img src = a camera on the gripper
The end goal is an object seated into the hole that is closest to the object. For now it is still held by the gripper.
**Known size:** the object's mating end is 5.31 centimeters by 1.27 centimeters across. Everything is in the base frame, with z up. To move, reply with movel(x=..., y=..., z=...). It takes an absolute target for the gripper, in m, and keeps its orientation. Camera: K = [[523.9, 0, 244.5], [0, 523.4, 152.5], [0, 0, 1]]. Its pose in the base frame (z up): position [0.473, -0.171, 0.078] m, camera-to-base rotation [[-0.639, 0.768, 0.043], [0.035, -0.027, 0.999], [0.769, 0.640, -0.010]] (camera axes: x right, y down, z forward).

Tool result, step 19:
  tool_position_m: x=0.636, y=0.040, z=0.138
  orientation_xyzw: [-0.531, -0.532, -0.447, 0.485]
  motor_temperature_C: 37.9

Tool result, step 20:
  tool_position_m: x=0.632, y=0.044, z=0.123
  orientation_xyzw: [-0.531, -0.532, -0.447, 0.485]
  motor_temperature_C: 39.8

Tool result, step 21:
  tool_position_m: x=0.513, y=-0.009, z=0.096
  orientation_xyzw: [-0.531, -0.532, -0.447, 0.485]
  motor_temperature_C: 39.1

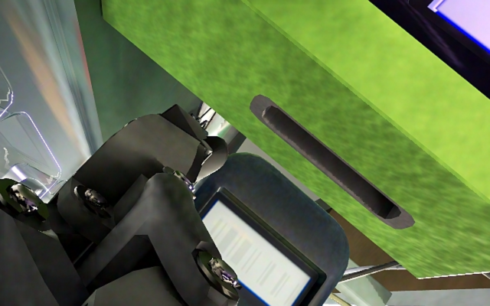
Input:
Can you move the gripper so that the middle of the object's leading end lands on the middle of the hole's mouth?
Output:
movel(x=0.500, y=-0.002, z=0.099)

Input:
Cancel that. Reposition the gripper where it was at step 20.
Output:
movel(x=0.632, y=0.044, z=0.123)
